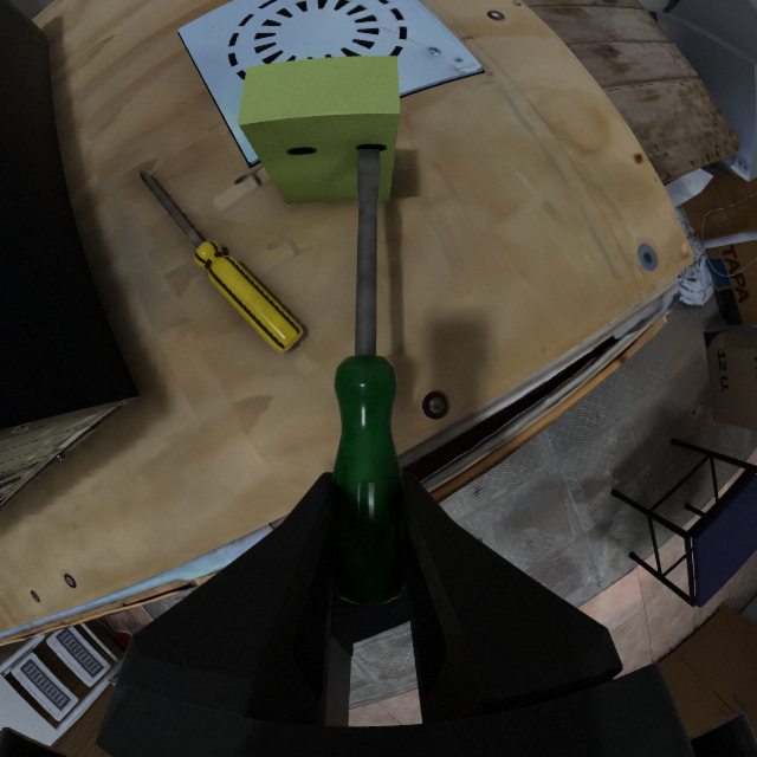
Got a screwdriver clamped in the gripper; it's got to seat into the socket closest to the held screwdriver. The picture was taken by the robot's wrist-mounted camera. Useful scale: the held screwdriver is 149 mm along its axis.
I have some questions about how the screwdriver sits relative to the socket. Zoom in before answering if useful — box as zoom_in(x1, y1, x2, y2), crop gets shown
zoom_in(290, 120, 410, 240)
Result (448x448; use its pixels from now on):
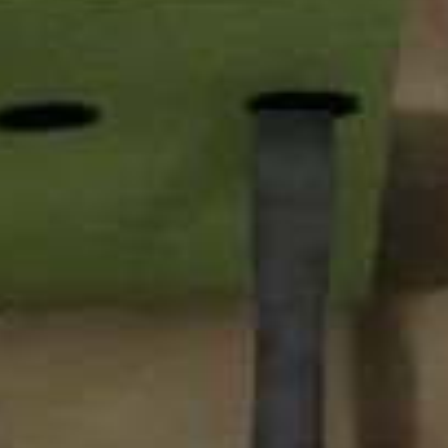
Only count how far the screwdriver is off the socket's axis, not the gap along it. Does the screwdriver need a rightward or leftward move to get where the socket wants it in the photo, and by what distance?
Rightward, 0.9 mm
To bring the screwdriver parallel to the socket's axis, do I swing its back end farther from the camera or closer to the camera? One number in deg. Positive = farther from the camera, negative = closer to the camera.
13
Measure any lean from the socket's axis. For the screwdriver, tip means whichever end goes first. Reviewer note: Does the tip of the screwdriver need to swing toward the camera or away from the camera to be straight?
The tip needs to swing 13° toward the camera.
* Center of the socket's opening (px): [304, 105]
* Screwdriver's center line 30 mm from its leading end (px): [293, 356]
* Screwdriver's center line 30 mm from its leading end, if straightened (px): [298, 387]
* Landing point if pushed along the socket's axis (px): [294, 94]
